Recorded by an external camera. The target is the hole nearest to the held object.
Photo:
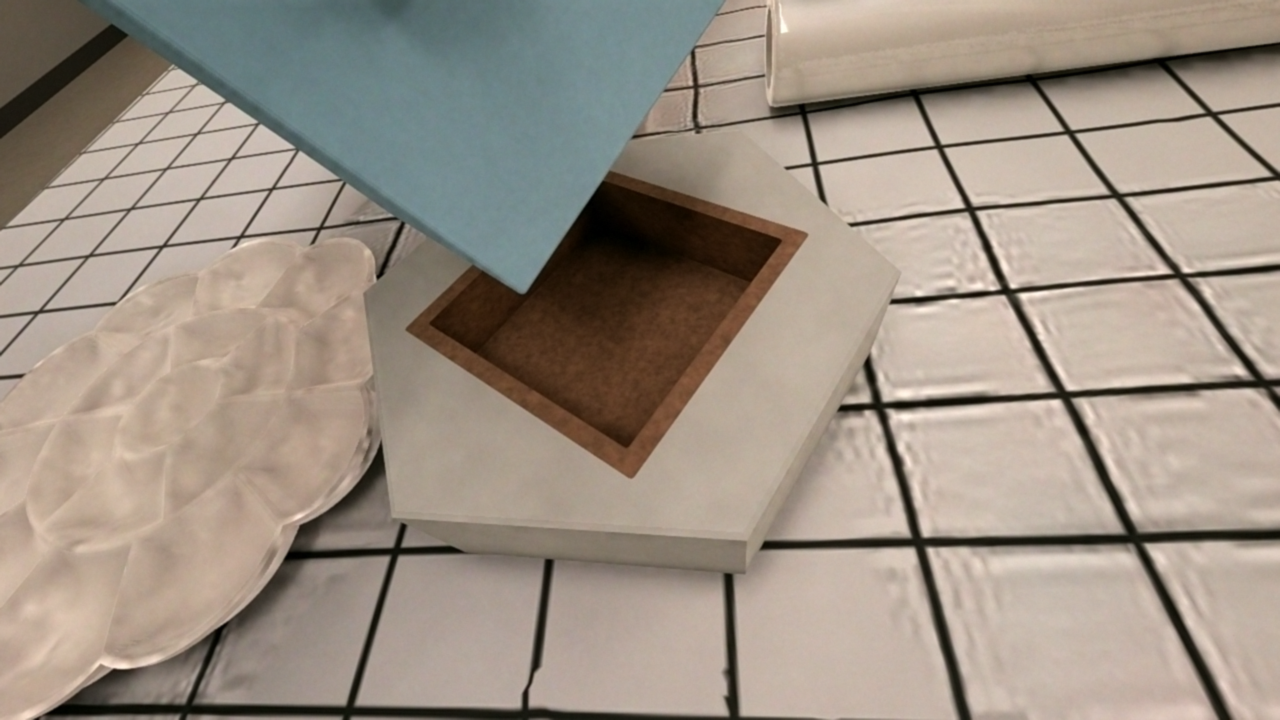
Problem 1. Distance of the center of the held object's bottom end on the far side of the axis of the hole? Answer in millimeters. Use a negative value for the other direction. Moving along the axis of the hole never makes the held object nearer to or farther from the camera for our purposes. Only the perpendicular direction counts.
13.7
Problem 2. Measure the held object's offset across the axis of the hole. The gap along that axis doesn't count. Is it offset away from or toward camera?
Away
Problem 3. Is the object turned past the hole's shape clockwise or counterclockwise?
clockwise
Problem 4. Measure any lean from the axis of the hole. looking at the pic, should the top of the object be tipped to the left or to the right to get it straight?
right
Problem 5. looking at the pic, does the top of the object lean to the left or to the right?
left
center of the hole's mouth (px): (601, 282)
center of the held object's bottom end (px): (534, 121)
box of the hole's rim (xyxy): [427, 173, 783, 449]
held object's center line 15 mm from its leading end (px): (484, 65)
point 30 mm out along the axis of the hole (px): (571, 196)
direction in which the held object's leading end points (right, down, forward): [0.51, 0.39, 0.77]
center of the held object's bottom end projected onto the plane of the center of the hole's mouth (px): (583, 254)
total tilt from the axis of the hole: 22 degrees
